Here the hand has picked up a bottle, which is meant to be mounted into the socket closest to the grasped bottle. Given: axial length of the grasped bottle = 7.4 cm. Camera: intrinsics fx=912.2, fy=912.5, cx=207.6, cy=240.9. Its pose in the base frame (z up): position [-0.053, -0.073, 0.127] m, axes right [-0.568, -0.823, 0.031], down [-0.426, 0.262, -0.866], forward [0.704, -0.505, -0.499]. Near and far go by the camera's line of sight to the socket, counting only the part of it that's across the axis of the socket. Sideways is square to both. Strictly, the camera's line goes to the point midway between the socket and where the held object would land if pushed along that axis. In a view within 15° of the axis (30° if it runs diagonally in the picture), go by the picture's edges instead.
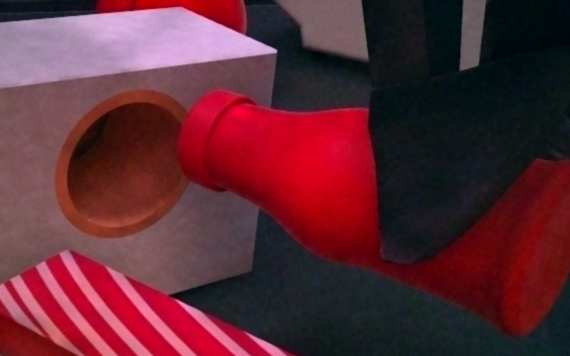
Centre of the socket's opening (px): (129, 166)
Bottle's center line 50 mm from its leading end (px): (425, 210)
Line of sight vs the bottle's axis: 55°
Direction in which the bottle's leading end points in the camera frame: [-0.77, -0.33, 0.54]
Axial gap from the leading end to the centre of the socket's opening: 17.0 mm
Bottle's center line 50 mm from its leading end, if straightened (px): (375, 238)
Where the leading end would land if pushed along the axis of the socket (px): (163, 109)
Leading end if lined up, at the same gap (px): (170, 196)

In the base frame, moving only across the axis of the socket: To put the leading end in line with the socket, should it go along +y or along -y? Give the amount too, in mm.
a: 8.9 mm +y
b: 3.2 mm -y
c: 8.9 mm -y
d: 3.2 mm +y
a

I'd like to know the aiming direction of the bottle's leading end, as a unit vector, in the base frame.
[0.96, 0.28, -0.01]

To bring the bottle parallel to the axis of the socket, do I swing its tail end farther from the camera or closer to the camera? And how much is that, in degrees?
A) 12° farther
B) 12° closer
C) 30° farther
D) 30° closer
B

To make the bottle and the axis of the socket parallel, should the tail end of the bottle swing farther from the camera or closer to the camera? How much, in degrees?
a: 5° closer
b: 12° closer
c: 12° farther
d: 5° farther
b

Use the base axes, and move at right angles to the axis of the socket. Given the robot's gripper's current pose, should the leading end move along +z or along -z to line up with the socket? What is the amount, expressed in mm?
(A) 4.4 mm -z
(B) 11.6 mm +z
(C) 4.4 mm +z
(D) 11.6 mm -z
D

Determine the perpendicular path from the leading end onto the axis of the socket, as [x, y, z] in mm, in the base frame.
[0.0, 8.9, -11.6]
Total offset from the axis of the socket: 14.6 mm
